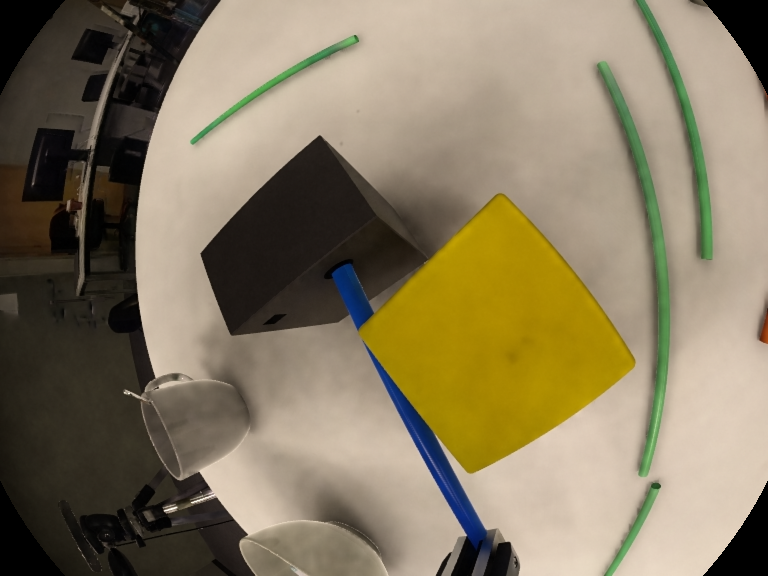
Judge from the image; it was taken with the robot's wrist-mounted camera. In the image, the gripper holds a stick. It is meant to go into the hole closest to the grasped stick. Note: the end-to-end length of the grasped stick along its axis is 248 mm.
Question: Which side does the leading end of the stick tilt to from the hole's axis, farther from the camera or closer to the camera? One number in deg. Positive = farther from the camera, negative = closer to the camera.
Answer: -4
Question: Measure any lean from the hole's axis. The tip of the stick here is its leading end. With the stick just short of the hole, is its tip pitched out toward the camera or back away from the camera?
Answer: Out toward the camera
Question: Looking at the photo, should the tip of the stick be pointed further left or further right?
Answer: It should be pointed further left.
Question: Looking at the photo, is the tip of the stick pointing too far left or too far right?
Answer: It's pointing too far right.
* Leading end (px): [341, 269]
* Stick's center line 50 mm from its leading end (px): [404, 395]
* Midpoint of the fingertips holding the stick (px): [488, 543]
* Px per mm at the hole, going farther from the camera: 0.9
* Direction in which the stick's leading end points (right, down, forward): [-0.45, -0.88, 0.14]
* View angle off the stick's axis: 75°
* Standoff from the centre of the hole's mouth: 0.6 mm
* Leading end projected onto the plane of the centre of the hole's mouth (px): [340, 267]
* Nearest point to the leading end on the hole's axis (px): [339, 270]
